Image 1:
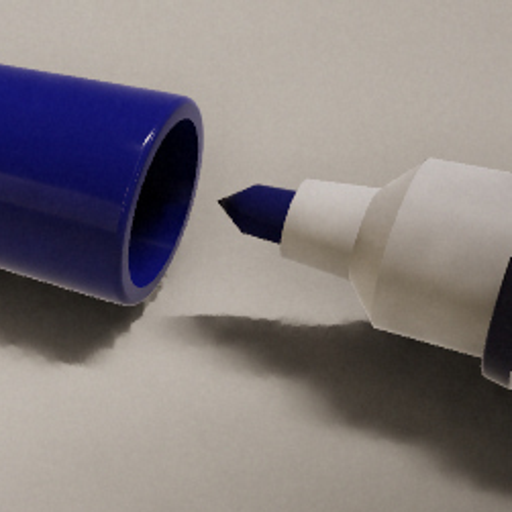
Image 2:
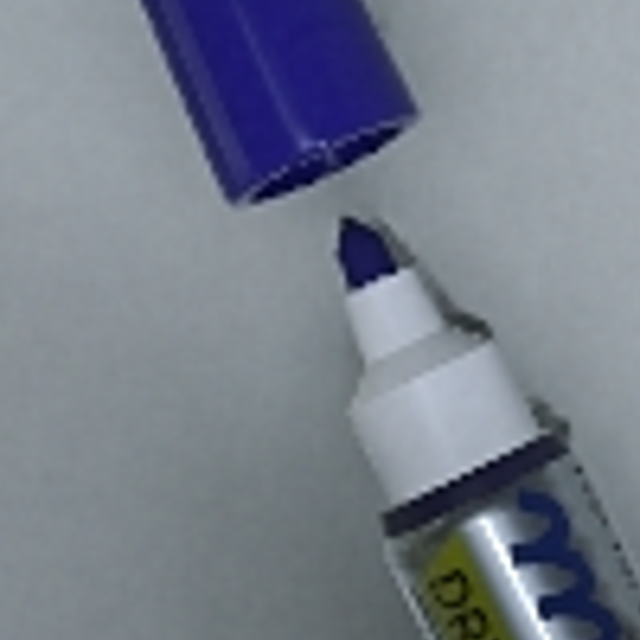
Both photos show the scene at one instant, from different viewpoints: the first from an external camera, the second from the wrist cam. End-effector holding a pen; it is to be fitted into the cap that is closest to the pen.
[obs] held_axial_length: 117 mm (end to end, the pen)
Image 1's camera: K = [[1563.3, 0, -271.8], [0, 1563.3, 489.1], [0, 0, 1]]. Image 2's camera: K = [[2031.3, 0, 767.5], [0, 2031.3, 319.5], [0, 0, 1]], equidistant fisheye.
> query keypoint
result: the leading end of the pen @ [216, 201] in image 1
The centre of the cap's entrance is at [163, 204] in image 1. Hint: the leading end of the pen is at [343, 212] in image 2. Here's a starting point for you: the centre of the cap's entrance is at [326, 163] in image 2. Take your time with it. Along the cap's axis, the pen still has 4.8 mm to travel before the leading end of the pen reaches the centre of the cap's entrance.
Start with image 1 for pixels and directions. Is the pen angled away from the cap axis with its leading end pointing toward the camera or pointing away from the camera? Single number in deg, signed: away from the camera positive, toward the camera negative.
0

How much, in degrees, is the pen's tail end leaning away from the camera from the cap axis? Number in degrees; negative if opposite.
0

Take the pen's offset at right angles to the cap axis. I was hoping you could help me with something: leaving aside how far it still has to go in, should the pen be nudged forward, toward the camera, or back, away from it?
back

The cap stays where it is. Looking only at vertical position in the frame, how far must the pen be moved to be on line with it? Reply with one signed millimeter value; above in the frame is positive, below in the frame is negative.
-1.3 mm
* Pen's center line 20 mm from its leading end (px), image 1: [453, 255]
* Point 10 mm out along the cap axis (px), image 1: [273, 230]
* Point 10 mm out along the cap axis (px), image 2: [374, 264]
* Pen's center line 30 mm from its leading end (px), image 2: [491, 520]
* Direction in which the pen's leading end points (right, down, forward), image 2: [-0.43, -0.90, -0.03]
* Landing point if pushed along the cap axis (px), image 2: [320, 163]
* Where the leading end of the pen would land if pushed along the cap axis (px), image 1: [164, 188]

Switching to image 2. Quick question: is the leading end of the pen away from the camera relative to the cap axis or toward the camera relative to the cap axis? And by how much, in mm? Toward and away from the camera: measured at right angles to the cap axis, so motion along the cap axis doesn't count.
Toward, 1.6 mm

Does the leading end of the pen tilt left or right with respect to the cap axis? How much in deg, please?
0 deg
